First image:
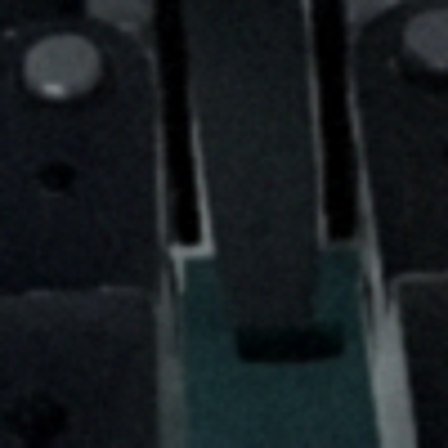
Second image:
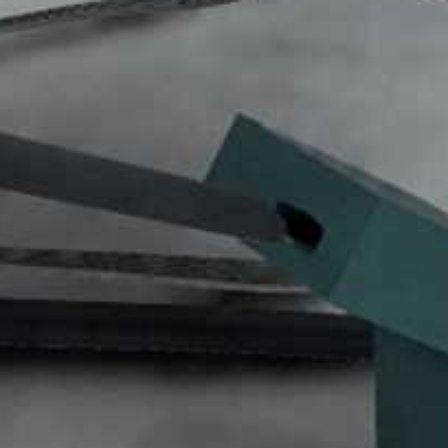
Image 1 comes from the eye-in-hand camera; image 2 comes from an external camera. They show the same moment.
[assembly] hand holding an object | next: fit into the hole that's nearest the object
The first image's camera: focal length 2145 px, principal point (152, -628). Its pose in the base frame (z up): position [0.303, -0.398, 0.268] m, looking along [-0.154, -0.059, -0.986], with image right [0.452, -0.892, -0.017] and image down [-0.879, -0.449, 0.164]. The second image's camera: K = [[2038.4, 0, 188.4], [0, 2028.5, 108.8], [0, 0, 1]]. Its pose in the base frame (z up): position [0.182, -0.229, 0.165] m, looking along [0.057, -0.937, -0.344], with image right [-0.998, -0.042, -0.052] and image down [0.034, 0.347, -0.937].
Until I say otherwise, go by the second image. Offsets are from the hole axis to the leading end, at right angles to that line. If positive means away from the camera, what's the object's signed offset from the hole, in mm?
-1.8 mm
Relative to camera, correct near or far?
Far
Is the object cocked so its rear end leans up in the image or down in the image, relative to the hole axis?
down
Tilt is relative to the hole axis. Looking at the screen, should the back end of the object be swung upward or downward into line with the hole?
upward
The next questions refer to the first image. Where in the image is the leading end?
(270, 317)
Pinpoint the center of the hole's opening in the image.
(288, 342)
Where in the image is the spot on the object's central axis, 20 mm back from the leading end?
(262, 203)
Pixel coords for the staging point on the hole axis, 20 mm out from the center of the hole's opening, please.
(284, 259)
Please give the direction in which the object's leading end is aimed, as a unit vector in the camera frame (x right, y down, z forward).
[0.07, 0.82, 0.57]
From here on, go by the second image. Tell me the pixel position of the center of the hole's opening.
(296, 225)
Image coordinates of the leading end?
(270, 219)
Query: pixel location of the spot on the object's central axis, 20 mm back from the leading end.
(140, 189)
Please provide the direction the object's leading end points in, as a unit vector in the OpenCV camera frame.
[0.82, 0.21, 0.54]
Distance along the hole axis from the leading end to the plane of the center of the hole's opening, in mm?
5.4 mm
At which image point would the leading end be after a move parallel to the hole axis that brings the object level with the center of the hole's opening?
(301, 233)
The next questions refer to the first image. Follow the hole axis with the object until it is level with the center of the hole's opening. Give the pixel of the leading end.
(271, 339)
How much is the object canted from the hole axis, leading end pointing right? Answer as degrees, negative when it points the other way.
0
